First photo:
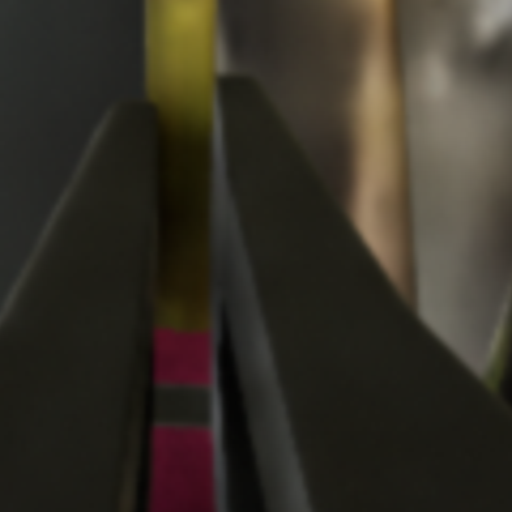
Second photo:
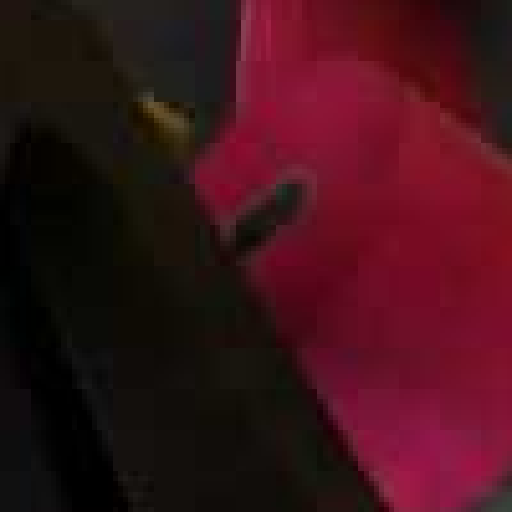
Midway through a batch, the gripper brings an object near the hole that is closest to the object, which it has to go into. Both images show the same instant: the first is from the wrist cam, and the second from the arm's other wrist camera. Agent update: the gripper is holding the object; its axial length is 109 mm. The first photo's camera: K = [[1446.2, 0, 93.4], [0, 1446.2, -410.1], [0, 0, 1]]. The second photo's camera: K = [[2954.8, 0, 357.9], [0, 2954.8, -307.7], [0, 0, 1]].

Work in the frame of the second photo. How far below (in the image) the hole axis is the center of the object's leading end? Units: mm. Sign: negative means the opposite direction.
0

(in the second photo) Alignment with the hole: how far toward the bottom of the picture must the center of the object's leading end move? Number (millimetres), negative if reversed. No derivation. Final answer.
0

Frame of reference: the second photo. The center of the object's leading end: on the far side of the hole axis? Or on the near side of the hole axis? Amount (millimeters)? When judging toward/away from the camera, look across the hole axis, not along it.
0 mm

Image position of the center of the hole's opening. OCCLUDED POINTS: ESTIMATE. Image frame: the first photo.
(183, 405)

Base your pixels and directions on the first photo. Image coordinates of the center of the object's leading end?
(181, 322)

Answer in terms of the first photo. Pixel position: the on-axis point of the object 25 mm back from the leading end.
(187, 50)

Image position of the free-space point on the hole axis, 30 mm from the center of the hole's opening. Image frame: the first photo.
(191, 76)

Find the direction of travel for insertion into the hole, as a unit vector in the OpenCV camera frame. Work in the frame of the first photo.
[-0.01, 0.96, 0.26]

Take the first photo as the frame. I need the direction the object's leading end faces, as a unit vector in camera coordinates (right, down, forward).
[0.00, 0.95, 0.31]

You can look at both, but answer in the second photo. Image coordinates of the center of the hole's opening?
(267, 218)

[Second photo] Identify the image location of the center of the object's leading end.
(163, 154)

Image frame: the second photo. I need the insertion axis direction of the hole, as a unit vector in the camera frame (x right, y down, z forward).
[0.70, 0.56, 0.43]

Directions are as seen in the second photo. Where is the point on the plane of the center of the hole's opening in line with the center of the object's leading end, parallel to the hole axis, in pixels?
(264, 223)

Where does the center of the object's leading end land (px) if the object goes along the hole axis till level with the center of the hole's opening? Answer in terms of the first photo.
(179, 407)
